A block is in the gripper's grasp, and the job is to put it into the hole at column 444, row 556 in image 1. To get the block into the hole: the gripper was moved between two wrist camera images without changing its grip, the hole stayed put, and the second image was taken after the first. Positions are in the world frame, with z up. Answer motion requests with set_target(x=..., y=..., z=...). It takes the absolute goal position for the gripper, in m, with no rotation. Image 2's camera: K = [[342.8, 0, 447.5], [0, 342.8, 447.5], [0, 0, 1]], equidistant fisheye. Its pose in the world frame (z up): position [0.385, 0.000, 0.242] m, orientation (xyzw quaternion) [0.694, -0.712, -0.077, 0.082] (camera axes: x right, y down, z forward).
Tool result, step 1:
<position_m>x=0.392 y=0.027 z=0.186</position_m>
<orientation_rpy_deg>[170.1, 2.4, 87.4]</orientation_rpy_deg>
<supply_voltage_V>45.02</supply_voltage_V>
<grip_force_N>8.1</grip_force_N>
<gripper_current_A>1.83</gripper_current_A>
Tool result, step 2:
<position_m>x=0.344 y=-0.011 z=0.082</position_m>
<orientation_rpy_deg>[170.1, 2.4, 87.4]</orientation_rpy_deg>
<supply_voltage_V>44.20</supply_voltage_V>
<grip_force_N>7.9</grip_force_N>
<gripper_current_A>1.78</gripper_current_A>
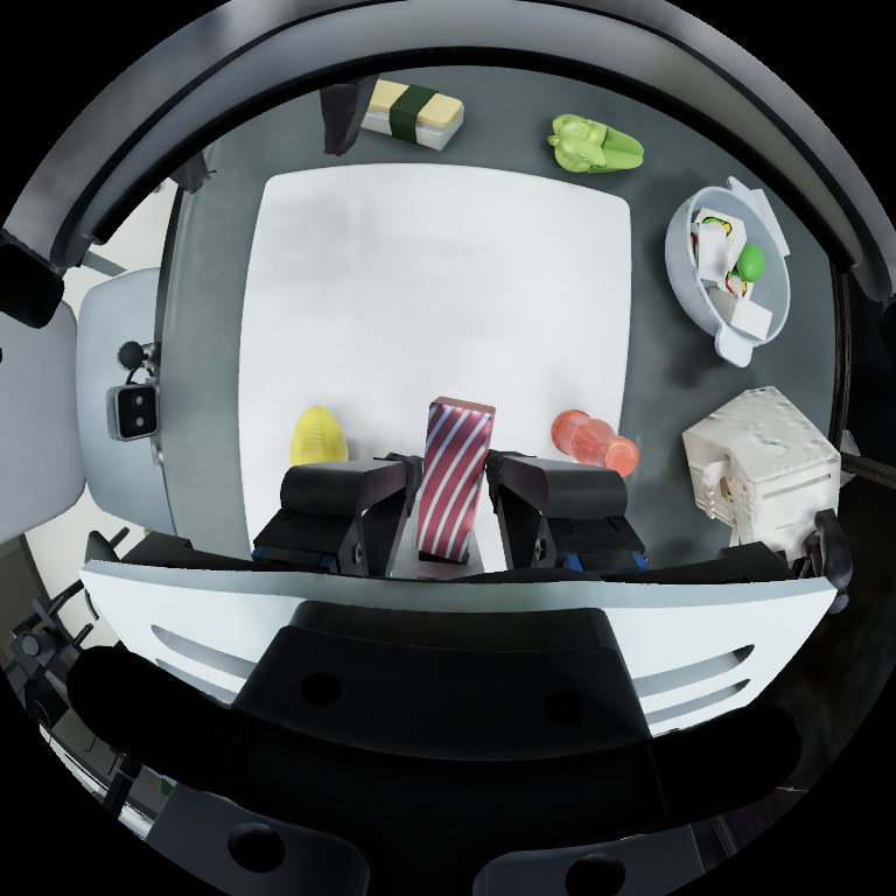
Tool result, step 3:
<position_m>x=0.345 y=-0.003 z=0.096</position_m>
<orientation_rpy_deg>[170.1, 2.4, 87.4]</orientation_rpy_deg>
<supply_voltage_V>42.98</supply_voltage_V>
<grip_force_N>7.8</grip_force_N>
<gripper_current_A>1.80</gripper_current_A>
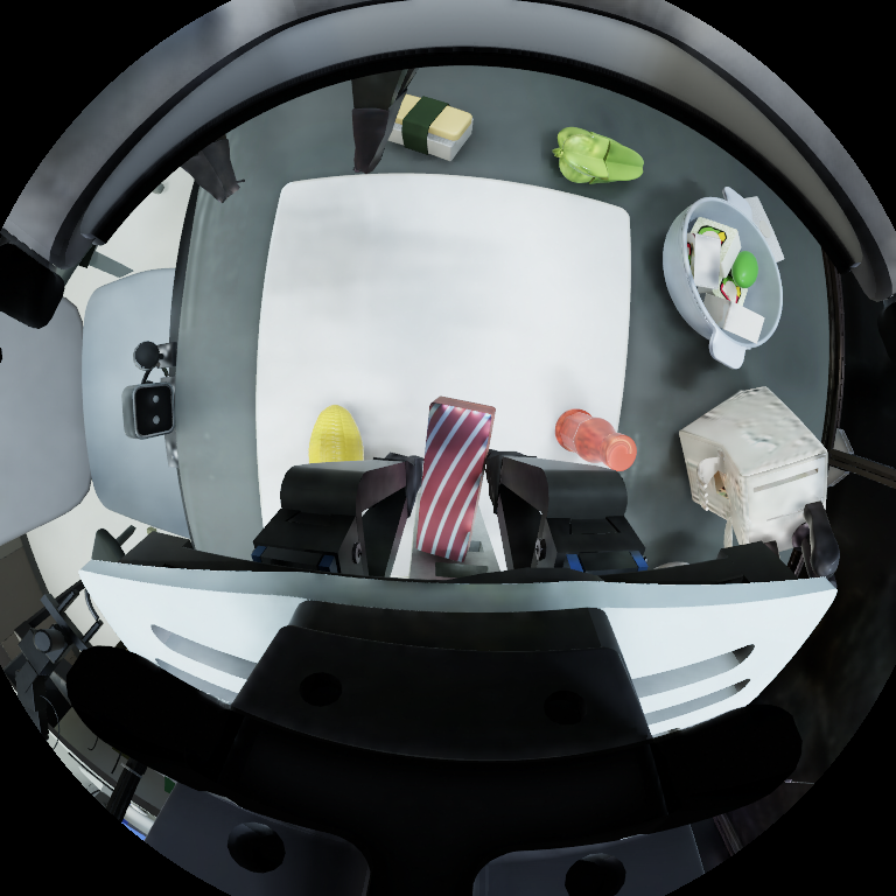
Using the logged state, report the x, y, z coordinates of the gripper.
x=0.345 y=-0.003 z=0.096
